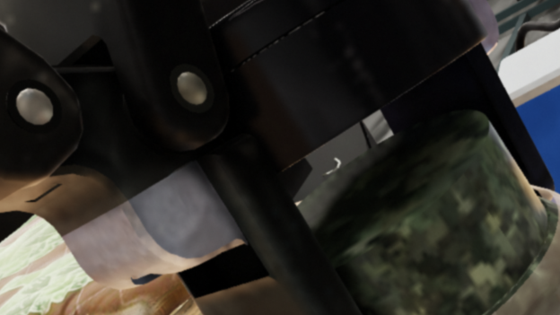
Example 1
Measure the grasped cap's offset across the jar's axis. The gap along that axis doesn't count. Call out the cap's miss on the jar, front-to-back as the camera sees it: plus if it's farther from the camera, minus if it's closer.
+2.3 mm

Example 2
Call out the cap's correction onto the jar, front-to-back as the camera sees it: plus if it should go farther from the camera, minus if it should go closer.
-2.3 mm

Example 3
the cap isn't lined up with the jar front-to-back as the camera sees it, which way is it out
back, away from the camera

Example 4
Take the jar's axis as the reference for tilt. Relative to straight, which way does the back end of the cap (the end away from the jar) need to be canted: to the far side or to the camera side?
Camera side

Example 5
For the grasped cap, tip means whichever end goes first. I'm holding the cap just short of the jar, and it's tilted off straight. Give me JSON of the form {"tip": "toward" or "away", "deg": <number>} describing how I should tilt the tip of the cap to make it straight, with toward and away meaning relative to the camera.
{"tip": "away", "deg": 12}

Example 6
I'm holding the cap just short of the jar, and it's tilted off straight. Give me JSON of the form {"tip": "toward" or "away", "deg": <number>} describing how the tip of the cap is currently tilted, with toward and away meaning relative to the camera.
{"tip": "toward", "deg": 12}

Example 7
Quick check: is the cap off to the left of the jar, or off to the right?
It's off to the right.
